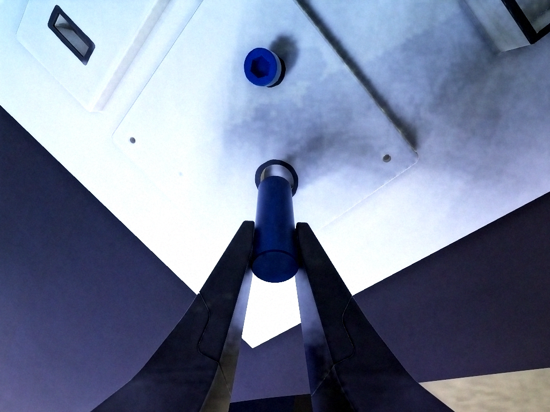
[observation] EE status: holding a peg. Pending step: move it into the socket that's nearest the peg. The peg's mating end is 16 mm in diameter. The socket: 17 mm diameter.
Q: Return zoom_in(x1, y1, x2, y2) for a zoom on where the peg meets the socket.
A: zoom_in(180, 120, 340, 280)
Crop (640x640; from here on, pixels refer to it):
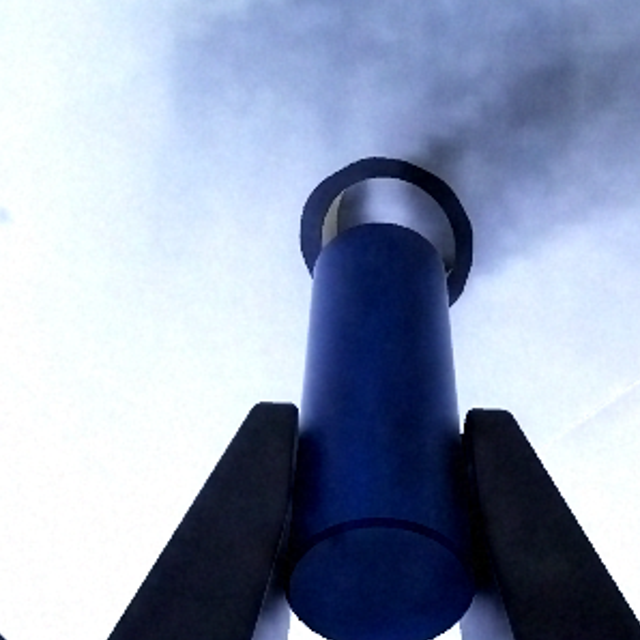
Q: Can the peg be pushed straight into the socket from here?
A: Not yet. Tilt the peg's tail end 12.3° left and 12.4° up in the image, pivoting on its leading end. Move the peg 2.6 mm up in the image. Then slide it straight in.
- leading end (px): (379, 279)
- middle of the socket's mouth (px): (386, 245)
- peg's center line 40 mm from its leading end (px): (376, 511)
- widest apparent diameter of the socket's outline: 138 px
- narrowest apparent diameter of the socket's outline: 128 px
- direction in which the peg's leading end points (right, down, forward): [0.01, -0.57, 0.82]
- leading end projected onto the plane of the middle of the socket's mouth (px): (388, 265)
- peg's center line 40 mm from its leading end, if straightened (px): (276, 426)
